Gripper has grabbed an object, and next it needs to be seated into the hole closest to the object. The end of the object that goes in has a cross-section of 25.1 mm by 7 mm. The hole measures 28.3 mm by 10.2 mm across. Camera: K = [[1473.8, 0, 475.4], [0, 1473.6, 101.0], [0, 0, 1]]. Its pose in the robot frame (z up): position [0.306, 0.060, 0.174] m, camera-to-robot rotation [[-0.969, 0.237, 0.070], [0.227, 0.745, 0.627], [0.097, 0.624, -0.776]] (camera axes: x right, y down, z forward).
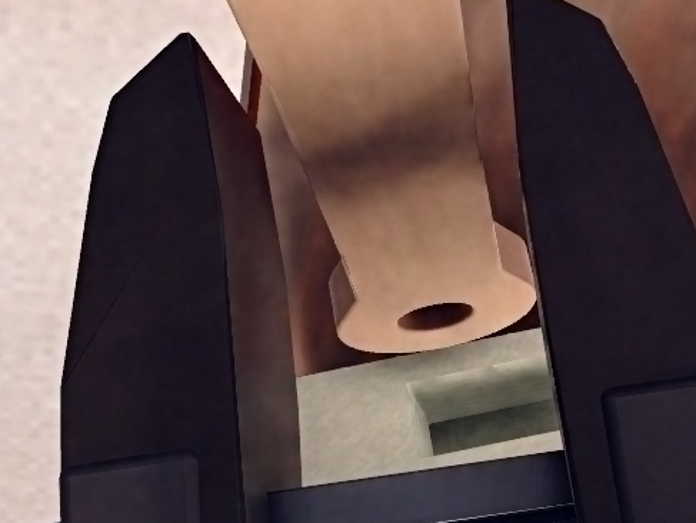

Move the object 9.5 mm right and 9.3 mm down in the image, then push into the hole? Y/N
No. Swing the object's tail end 6.4 deg down in the image, pivoting on its leading end. Then make that move, and slide it straight in.
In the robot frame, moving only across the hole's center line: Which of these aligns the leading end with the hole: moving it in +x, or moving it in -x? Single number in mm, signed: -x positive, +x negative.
7.4
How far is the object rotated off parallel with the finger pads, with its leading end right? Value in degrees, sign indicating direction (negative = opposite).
-1.1
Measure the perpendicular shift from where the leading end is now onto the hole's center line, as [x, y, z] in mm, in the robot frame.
[-7.4, 6.2, 9.0]
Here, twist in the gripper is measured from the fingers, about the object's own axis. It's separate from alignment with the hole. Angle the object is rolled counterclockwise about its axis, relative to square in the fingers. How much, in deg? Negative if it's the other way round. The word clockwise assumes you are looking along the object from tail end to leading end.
4.1
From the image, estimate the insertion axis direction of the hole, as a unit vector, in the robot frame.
[0.10, 0.86, -0.51]
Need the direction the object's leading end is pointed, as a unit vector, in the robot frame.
[0.10, 0.91, -0.41]
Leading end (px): (441, 322)
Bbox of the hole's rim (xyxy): [404, 340, 628, 459]
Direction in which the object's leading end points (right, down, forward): [0.07, 0.45, 0.89]
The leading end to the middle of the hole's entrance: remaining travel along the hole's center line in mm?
Unclear when looking along the axis: roughly 0 to 13 mm. A side view would help.
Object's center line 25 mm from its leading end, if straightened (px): (426, 279)
